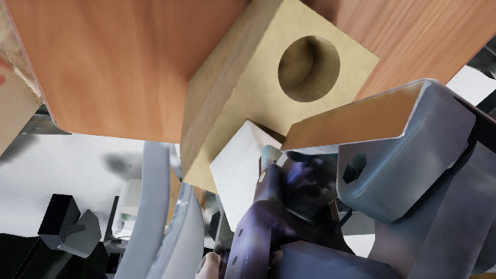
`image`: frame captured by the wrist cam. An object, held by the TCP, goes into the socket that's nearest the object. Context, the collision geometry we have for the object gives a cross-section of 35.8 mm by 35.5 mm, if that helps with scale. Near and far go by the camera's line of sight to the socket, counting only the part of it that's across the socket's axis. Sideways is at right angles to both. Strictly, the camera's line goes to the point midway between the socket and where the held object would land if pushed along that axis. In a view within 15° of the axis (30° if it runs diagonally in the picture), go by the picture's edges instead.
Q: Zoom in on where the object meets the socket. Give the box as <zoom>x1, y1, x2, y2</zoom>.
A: <zoom>180, 50, 380, 250</zoom>
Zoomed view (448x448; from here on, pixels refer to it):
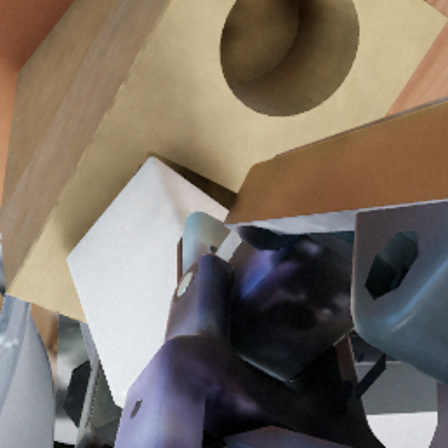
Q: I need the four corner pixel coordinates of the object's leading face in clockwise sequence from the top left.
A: [151, 153], [253, 227], [167, 322], [63, 258]
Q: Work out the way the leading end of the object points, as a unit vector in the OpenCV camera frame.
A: [-0.18, -0.42, 0.89]
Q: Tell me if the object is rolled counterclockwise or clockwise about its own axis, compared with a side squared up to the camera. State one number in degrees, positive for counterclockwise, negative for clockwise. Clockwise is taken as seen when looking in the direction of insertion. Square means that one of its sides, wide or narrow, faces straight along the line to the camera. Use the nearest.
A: +31
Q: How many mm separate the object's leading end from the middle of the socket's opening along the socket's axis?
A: 3 mm
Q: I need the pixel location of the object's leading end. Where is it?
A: [159, 242]
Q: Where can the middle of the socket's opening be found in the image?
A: [173, 237]
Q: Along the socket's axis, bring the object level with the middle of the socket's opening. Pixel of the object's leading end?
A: [156, 237]
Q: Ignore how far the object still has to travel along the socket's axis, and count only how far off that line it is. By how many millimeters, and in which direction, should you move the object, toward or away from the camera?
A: 3 mm away from the camera
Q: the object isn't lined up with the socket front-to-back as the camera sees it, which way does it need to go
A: back, away from the camera
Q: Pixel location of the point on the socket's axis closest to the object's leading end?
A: [176, 243]
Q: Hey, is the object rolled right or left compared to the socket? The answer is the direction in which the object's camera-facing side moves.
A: right
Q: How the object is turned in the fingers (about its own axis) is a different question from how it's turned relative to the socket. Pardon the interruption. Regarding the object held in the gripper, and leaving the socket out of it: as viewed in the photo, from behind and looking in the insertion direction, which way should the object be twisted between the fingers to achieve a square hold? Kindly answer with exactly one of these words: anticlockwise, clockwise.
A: anticlockwise
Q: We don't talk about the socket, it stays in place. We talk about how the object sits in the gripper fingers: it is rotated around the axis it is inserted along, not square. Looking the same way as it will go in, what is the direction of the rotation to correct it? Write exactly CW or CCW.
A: CCW
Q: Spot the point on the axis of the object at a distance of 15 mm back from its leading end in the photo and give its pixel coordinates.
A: [171, 271]
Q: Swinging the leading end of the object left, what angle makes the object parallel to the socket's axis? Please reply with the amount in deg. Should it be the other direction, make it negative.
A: +3
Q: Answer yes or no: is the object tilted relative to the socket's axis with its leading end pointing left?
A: no
